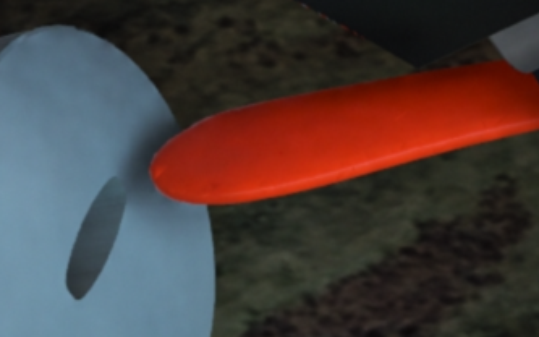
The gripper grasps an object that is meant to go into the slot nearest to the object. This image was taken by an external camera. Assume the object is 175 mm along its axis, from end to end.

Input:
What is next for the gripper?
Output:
Swing the object's back end 18° nearer to the camera, pivoting on its leading end. Shift the object 8.0 mm toward the bottom of the picture and 6.1 mm nearer to the camera. Then push it straight in.

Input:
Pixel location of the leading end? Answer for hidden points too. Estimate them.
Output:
(149, 171)

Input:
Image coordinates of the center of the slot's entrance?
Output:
(96, 237)

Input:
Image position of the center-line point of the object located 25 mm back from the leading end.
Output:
(314, 137)

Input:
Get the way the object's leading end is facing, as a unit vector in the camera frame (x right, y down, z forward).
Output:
[-0.93, 0.19, 0.32]

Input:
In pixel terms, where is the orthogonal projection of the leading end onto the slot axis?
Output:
(137, 229)
